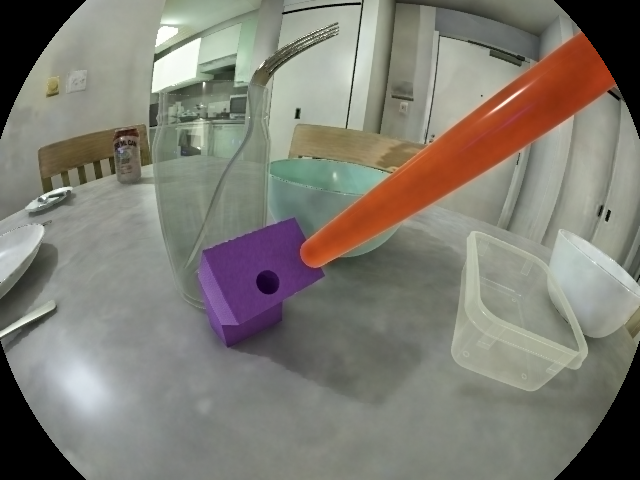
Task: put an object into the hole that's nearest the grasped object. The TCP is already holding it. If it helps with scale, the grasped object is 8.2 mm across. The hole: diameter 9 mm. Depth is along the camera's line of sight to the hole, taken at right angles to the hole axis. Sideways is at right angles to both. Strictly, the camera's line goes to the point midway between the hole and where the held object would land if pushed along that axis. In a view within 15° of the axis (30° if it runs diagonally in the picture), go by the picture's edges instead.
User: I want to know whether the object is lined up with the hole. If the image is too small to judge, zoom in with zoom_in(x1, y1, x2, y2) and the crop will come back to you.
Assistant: zoom_in(240, 180, 390, 330)
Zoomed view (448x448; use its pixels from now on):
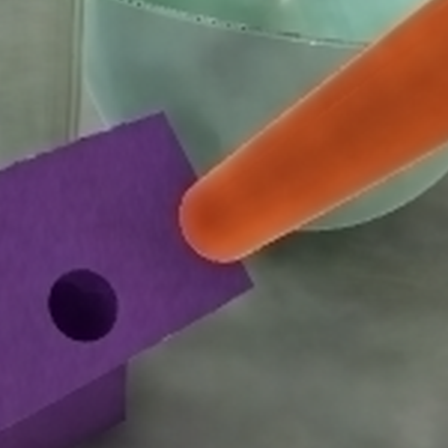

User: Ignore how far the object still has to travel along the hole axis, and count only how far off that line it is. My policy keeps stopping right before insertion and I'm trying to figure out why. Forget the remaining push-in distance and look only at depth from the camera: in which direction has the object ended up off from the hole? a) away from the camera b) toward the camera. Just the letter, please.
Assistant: a

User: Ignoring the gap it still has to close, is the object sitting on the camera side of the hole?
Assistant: No

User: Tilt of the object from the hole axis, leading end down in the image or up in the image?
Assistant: Down

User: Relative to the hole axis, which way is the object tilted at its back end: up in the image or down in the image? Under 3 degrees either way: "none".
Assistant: none

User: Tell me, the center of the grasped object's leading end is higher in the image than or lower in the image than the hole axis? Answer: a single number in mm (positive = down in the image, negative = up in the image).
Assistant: -0.7
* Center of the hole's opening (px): [84, 305]
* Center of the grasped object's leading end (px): [217, 221]
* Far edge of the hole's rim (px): [113, 288]
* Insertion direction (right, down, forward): [-0.51, 0.34, 0.79]
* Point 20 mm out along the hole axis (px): [150, 268]
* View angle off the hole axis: 21 degrees
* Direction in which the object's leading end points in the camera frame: [-0.50, 0.36, 0.79]
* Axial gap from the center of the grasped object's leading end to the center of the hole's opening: 24.5 mm
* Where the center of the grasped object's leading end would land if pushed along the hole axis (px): [122, 277]
